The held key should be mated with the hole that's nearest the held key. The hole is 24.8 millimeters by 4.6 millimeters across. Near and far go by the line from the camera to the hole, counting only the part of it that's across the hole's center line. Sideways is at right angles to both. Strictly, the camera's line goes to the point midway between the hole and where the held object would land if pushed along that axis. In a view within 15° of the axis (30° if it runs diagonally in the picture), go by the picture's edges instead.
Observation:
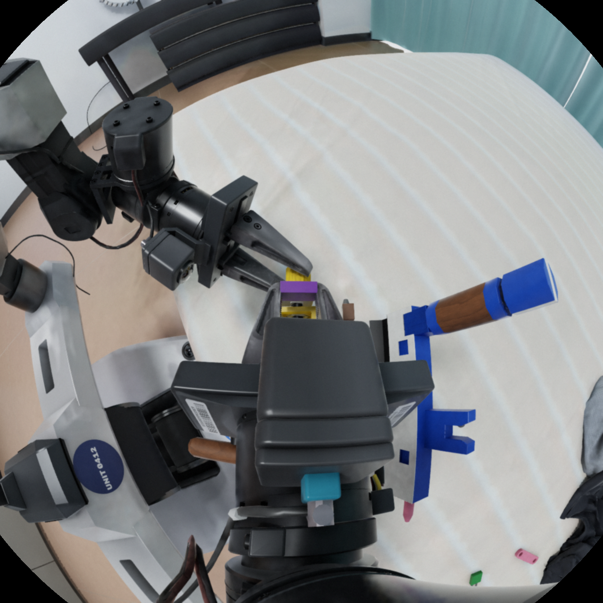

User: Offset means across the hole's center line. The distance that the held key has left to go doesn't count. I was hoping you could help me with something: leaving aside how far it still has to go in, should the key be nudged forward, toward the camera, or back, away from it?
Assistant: forward
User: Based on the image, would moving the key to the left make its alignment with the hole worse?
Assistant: No
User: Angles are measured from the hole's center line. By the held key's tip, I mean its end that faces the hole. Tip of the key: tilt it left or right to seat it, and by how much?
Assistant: Right by 8.6°
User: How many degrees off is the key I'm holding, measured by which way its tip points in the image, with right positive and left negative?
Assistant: -8.6°
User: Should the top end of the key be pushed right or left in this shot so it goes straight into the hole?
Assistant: Left.
